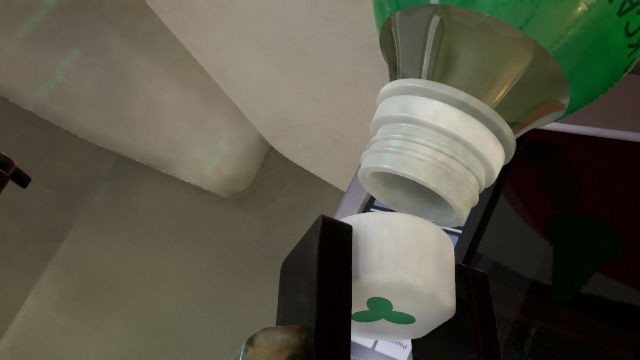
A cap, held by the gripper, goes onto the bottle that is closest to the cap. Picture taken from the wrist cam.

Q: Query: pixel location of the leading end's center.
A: (385, 247)
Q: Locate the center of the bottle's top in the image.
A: (409, 198)
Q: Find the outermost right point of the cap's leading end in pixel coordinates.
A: (450, 257)
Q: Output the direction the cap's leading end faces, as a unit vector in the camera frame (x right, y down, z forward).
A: [0.08, -0.80, 0.59]
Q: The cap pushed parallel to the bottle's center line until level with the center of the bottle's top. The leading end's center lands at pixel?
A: (402, 210)
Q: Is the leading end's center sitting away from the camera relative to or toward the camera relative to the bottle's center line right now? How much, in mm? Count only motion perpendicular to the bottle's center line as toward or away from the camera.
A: away, 9 mm
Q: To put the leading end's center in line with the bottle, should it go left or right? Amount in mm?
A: 0 mm
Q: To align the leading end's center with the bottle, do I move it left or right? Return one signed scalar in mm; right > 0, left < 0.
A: 0
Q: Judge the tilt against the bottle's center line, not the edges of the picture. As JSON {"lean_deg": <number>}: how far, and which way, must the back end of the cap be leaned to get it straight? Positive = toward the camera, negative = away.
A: {"lean_deg": -18}
